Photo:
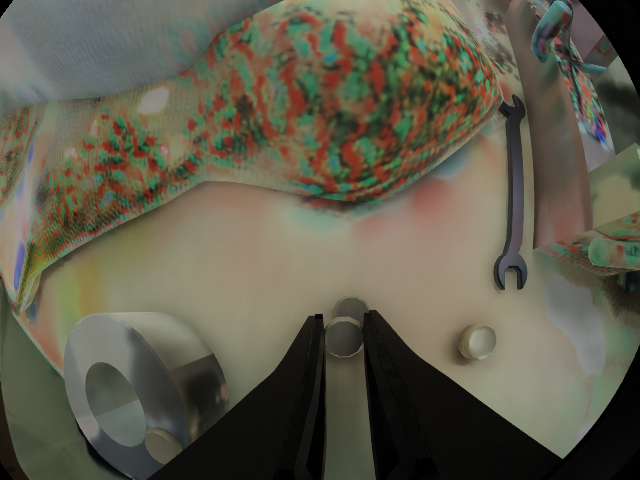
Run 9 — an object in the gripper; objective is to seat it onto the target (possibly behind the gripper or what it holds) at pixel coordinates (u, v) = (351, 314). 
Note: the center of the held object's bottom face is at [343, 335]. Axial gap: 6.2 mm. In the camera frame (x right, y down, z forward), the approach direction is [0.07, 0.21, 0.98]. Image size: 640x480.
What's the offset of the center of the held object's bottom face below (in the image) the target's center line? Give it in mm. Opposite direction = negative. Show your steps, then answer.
Leading end at [343, 335], target at [351, 314]
Gap along the axis ≈ 6.2 mm
Pushed straight on, it lands at [343, 333]
Its miss has a component of 18.8 px down in the image
Scale that way ≈ 2.38 px/mm
Offset = 18.8 / 2.38 = 7.9 mm
=> 7.9

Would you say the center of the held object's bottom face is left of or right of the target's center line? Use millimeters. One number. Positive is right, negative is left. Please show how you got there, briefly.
Leading end at [343, 335], target at [351, 314]
Gap along the axis ≈ 6.2 mm
Pushed straight on, it lands at [343, 333]
Its miss has a component of 8.4 px left
Scale that way ≈ 2.43 px/mm
Offset = 8.4 / 2.43 = 3.5 mm
=> -3.5

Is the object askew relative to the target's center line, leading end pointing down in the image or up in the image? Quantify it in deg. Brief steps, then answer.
Leading end at [343, 335]
10 mm back along its center line: [344, 343]
If it were straight, that would be at [344, 339]
The difference has a component of 3.7 px down in the image
At about 2.74 px/mm, that's 3.7 / 2.74 = 1.4 mm
Its tail end leans asin(1.4 / 10) = 8° that way, so its leading end points up in the image
=> up, 8°

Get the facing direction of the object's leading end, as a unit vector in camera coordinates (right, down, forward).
[0.06, 0.07, 1.00]

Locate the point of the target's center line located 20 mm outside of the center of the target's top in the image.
[354, 318]

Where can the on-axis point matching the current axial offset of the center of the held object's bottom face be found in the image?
[352, 315]
